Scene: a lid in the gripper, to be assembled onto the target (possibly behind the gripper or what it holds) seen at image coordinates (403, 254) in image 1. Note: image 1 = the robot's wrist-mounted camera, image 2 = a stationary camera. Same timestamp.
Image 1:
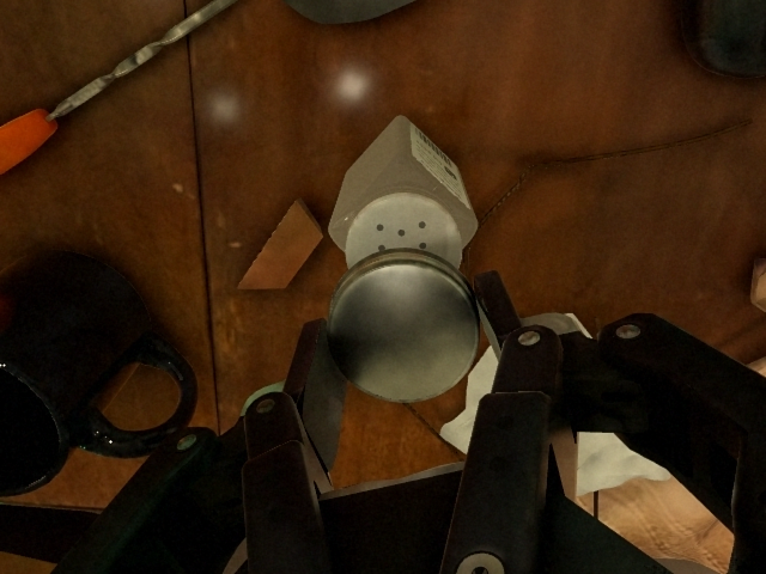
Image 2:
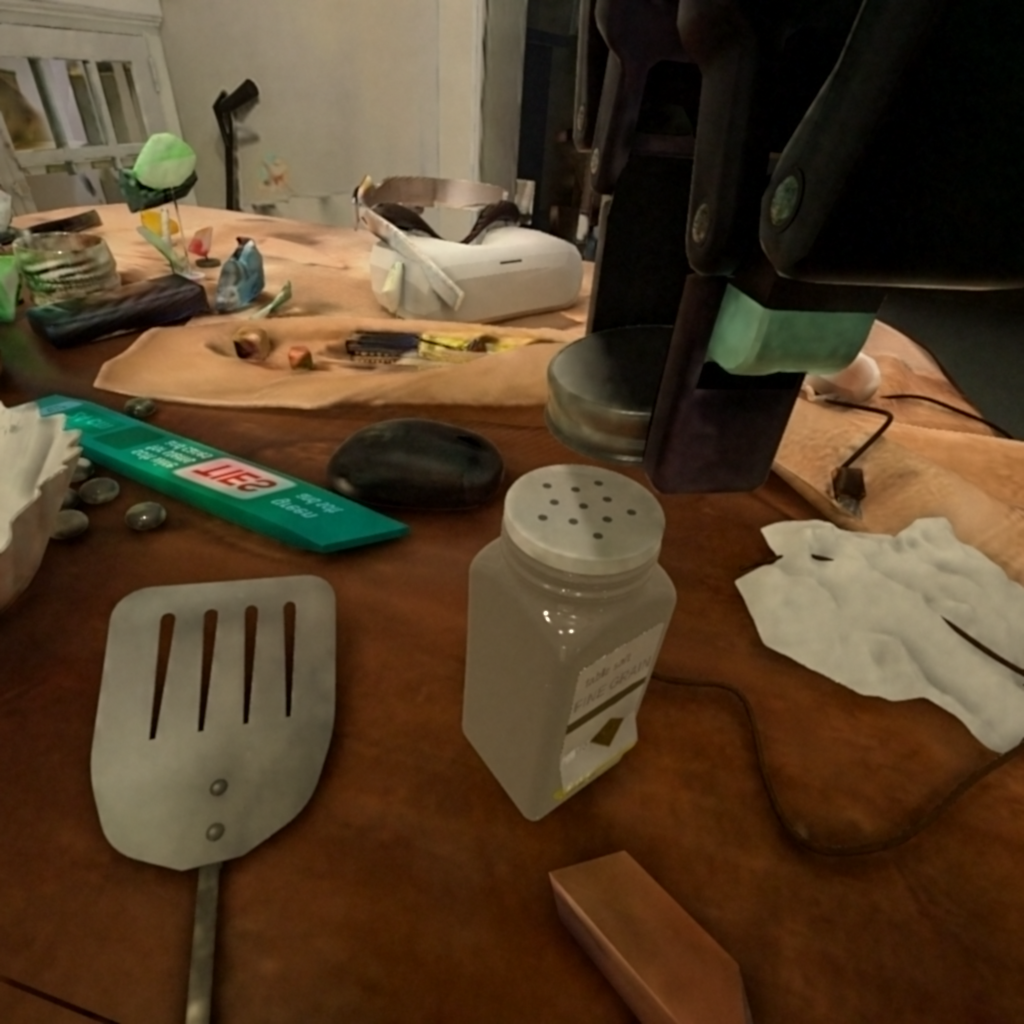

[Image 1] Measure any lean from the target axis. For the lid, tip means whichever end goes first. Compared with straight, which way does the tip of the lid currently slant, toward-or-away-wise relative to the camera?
Away from the camera
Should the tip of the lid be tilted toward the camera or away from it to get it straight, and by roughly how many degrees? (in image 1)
Toward the camera, 8°
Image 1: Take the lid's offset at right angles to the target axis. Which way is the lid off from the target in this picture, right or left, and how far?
Left, 1 mm
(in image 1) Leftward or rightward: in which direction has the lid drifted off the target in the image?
Leftward
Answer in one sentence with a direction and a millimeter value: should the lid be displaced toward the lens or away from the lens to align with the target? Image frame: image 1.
It should be displaced 10 mm toward the lens.
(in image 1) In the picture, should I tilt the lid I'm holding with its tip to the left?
Yes
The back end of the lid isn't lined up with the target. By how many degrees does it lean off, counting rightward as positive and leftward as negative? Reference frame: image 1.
-3°
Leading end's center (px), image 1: (403, 320)
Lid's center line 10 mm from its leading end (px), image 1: (402, 333)
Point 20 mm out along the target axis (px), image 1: (404, 280)
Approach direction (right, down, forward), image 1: [0.02, -0.44, 0.90]
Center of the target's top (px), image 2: (585, 505)
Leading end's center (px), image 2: (648, 412)
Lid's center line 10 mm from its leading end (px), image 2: (651, 368)
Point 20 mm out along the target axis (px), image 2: (598, 433)
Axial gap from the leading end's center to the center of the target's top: 27 mm
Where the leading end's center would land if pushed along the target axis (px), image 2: (625, 512)
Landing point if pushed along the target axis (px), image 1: (402, 281)
